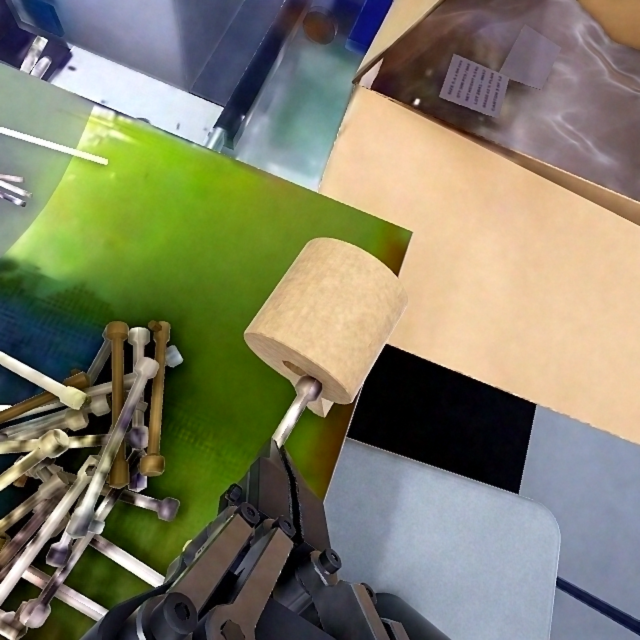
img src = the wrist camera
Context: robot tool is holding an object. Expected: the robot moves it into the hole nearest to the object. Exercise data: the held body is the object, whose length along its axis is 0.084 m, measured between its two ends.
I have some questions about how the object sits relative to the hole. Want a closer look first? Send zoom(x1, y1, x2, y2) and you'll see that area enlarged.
zoom(250, 340, 360, 450)
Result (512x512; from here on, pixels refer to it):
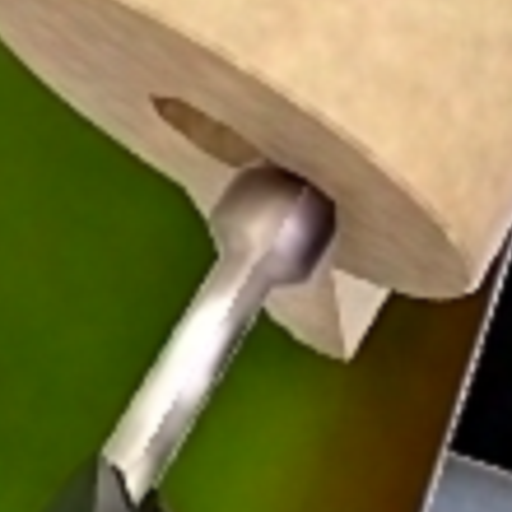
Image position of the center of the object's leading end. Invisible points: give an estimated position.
[296, 188]
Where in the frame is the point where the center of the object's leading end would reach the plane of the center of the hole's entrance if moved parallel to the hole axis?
[300, 181]
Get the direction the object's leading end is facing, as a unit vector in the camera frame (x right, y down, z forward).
[0.49, -0.78, 0.40]
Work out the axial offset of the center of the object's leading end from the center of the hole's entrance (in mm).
1
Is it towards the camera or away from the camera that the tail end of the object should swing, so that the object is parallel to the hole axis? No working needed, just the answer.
away
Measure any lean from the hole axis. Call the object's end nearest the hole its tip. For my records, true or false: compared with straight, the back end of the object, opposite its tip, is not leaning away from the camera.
True
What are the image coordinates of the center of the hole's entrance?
[215, 139]
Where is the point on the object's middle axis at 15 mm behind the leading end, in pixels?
[212, 328]
